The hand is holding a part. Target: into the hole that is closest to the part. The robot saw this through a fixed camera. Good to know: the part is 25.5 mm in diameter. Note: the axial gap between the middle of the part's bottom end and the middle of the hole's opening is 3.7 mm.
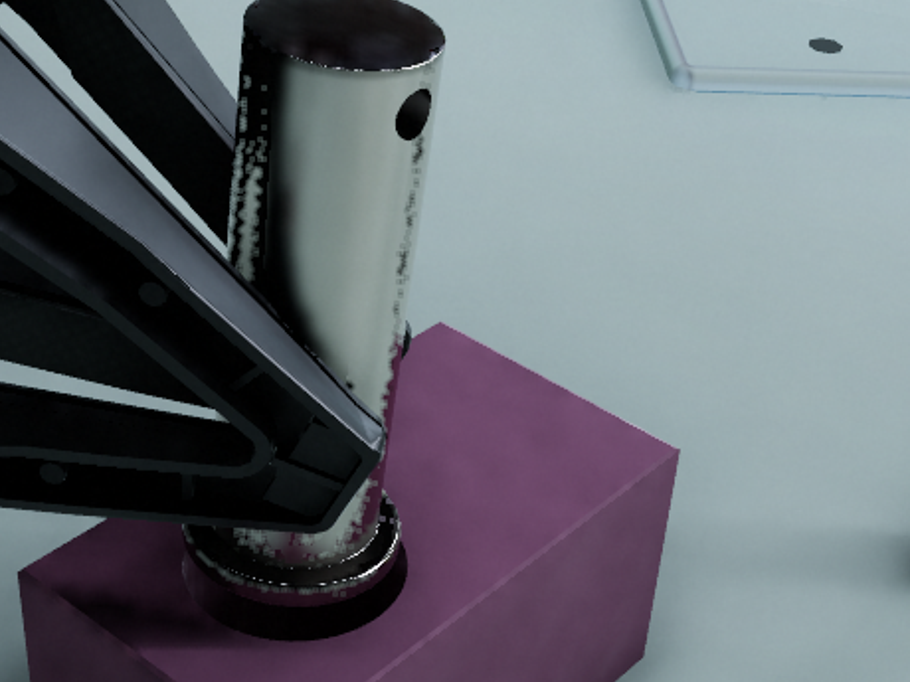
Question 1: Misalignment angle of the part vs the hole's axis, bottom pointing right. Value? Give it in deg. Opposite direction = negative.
-4
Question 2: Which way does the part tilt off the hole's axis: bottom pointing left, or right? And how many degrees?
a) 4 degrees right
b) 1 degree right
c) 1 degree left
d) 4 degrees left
d
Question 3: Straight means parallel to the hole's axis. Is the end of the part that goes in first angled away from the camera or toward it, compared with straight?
toward
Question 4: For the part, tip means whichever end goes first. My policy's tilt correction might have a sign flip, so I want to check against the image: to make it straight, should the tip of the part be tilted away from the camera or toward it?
The tip should be tilted away from the camera.
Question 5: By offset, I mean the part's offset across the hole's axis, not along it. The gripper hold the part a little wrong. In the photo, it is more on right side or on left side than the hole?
Left side
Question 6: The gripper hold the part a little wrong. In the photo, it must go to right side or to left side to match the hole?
Right side
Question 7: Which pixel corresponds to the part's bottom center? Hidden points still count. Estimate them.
(291, 537)
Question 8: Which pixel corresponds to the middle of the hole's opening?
(296, 562)
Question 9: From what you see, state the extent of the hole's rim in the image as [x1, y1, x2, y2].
[182, 491, 407, 641]
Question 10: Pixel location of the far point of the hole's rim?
(296, 491)
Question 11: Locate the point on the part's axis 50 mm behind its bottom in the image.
(331, 159)
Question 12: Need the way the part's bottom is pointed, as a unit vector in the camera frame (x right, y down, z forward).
[-0.15, 0.80, 0.58]
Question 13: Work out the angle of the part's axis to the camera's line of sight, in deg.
51 degrees
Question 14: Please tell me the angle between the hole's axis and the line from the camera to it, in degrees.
48 degrees
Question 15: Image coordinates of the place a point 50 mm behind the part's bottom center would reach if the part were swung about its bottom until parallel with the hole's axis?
(294, 163)
